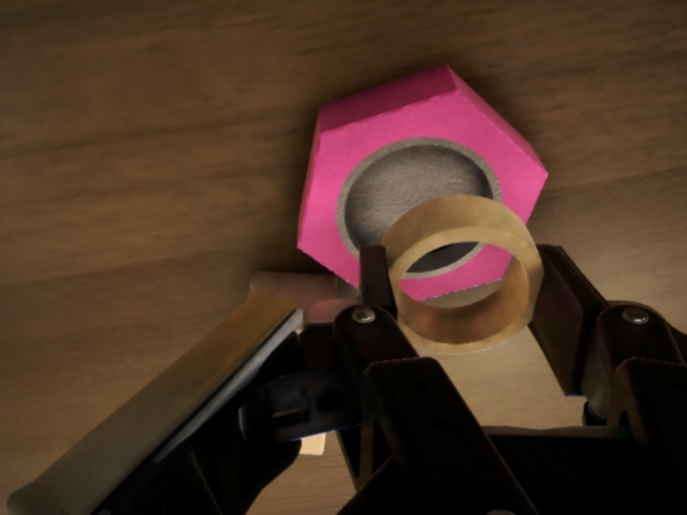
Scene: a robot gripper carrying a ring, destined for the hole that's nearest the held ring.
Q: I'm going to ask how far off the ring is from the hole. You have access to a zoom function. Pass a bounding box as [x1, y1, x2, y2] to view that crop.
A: [250, 60, 590, 400]
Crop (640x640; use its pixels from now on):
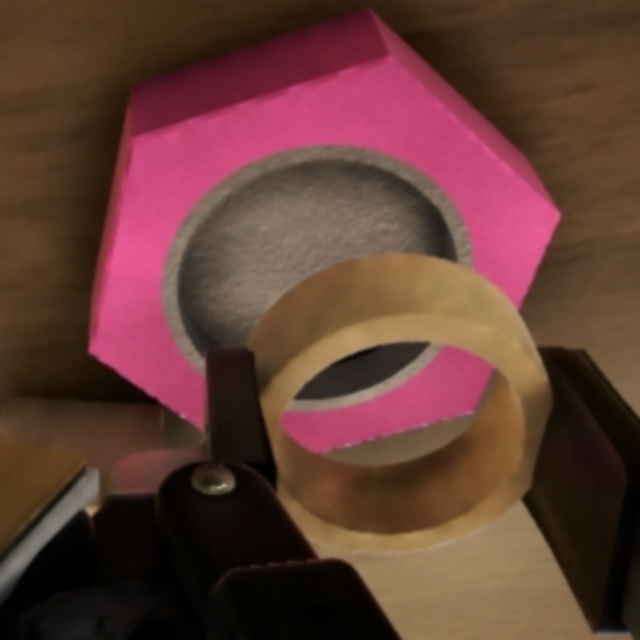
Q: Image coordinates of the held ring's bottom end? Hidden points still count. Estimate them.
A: [382, 376]
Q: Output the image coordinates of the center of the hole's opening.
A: [317, 288]
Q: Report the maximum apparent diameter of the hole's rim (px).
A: 283
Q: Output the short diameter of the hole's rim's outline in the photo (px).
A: 236
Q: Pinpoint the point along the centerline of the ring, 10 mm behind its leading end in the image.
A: [393, 421]
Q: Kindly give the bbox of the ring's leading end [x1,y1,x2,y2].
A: [237, 251, 528, 485]
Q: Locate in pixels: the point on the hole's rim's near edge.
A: [284, 165]
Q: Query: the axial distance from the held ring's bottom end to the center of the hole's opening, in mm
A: 21.0
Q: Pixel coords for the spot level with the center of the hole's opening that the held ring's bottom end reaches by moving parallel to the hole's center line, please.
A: [360, 297]
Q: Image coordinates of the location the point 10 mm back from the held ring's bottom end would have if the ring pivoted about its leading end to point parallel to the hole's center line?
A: [394, 420]
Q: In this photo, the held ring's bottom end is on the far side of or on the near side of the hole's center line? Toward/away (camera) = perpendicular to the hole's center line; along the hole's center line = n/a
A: Far side
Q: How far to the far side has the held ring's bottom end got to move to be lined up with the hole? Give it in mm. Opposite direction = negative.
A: -3.6
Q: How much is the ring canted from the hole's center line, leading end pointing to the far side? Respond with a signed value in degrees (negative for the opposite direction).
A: 0
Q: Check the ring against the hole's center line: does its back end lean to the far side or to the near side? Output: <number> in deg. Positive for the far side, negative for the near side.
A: 0
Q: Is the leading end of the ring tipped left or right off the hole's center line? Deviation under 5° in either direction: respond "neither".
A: neither
